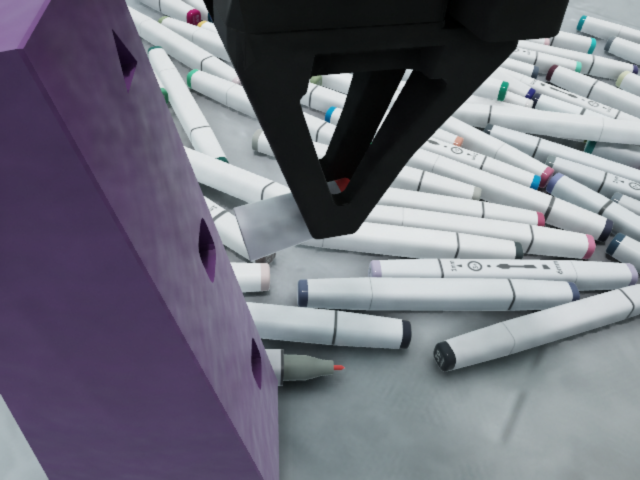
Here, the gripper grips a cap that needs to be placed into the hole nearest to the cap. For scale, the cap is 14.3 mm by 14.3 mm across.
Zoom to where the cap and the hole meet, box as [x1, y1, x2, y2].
[170, 190, 330, 350]
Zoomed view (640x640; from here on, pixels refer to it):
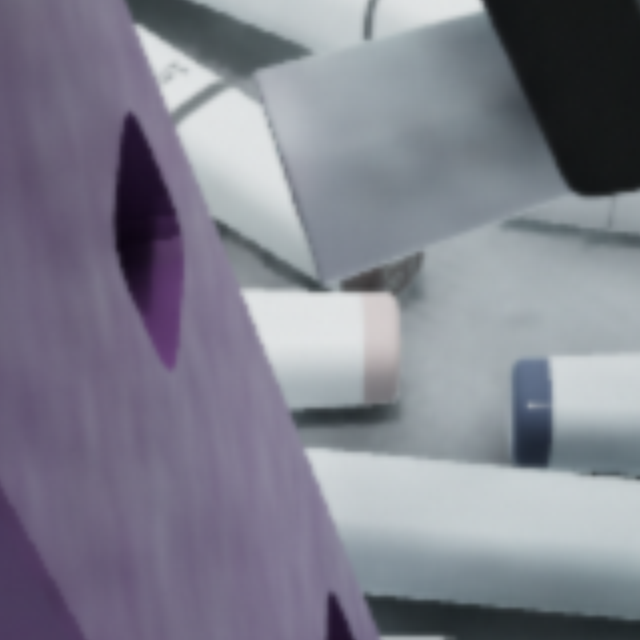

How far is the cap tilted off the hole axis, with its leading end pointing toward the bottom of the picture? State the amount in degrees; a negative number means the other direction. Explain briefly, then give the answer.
Leading end at (286, 180)
10 mm back along its center line: (410, 140)
If it were straight, that would be at (413, 159)
The difference has a component of 19.9 px toward the top of the picture
At about 12.96 px/mm, that's 19.9 / 12.96 = 1.5 mm
Its back end leans asin(1.5 / 10) = 9° that way, so its leading end points toward the bottom of the picture
Answer: 9

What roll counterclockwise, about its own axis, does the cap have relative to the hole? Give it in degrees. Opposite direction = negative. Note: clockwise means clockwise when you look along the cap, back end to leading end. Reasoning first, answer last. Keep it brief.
Across its leading end, its midline runs from (264, 116) to (309, 246)
Matched to the hole, that would run from (266, 121) to (308, 241)
So it's rolled about 5° counterclockwise
Answer: 5

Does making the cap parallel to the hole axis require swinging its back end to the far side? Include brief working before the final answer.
If it were straight, the cap would be seen about 79° from end-on
It's seen about 91° from end-on
Its back end leans 91 - 79 = 12° to the far side, so its leading end points to the near side
Answer: No

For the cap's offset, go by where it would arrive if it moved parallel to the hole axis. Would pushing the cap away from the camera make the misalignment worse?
Yes

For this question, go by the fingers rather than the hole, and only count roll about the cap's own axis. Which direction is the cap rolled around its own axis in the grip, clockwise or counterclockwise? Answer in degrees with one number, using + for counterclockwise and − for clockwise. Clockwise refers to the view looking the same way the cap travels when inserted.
6

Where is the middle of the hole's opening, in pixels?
(150, 241)

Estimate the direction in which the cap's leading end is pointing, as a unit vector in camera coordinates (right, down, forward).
[-0.94, 0.31, -0.14]

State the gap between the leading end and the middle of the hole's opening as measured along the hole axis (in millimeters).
10.4

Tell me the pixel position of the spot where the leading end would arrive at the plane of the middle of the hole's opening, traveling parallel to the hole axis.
(155, 201)

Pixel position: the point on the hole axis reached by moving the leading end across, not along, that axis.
(284, 220)
